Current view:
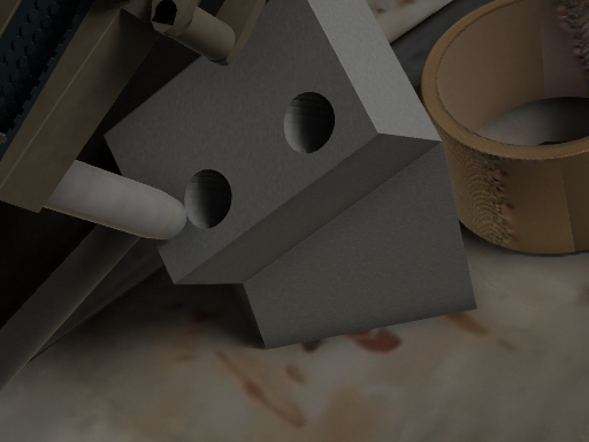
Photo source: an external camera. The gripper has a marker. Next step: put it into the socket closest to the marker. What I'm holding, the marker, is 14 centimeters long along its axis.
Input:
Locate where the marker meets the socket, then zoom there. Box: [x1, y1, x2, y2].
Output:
[0, 110, 270, 380]
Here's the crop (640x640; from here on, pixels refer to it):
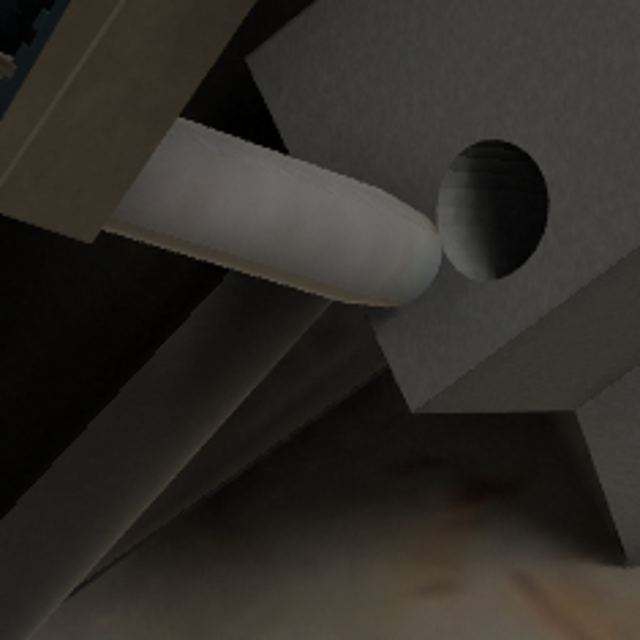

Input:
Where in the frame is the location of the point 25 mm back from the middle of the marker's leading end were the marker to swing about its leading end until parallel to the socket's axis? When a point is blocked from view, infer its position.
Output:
(283, 255)

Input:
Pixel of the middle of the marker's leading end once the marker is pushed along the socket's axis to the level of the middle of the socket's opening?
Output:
(421, 260)

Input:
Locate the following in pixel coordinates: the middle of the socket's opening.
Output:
(492, 211)

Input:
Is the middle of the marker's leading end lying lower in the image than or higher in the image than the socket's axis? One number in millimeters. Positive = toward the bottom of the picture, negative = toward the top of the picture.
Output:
6.8

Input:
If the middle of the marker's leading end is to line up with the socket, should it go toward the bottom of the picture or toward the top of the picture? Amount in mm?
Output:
6.8 mm up

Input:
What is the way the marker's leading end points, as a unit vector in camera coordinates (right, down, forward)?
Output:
[0.45, 0.16, 0.88]

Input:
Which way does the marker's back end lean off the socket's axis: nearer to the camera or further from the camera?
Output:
nearer

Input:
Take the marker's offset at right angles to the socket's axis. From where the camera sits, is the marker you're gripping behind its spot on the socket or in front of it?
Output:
Behind

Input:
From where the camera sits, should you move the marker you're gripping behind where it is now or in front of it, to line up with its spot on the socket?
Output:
In front

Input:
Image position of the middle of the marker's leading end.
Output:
(403, 260)

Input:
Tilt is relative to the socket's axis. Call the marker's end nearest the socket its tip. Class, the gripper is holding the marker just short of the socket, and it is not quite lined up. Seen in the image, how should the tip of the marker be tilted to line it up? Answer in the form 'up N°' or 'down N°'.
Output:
up 8°

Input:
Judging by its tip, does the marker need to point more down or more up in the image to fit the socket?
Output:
up

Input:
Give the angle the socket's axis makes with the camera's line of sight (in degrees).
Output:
36

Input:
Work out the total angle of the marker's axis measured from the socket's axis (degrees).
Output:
10
